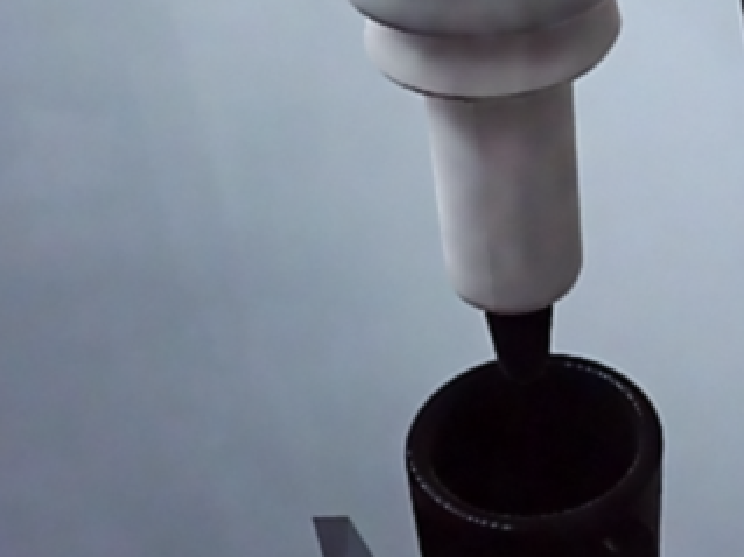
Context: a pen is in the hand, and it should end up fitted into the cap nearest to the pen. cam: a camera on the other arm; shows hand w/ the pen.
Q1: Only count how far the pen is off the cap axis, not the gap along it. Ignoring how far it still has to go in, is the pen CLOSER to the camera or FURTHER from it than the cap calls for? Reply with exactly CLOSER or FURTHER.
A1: FURTHER
